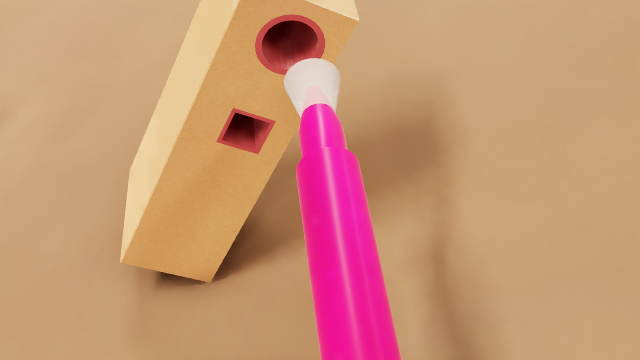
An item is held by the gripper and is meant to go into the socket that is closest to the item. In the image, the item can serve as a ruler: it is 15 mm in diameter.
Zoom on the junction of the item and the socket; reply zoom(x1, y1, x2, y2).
zoom(160, 0, 460, 300)
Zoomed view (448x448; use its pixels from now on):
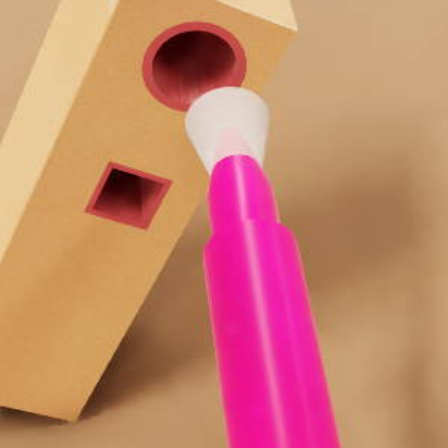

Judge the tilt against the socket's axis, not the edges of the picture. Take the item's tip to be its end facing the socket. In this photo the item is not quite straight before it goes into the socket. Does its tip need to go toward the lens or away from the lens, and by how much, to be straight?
Away from the lens, 4°

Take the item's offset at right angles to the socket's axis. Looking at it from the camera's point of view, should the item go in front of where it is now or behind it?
front

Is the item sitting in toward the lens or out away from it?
out

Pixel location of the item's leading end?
(226, 114)

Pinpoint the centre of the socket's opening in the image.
(194, 68)

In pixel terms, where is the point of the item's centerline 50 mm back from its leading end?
(263, 325)

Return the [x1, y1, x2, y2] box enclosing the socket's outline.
[151, 30, 236, 104]

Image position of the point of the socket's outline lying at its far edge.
(200, 103)

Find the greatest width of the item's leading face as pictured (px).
79 px

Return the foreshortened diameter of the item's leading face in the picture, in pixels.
62 px

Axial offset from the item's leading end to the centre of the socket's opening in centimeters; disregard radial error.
1.4 cm

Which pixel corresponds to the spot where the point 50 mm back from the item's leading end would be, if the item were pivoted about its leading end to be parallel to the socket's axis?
(261, 308)

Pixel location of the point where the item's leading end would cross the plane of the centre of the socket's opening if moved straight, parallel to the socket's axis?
(218, 72)
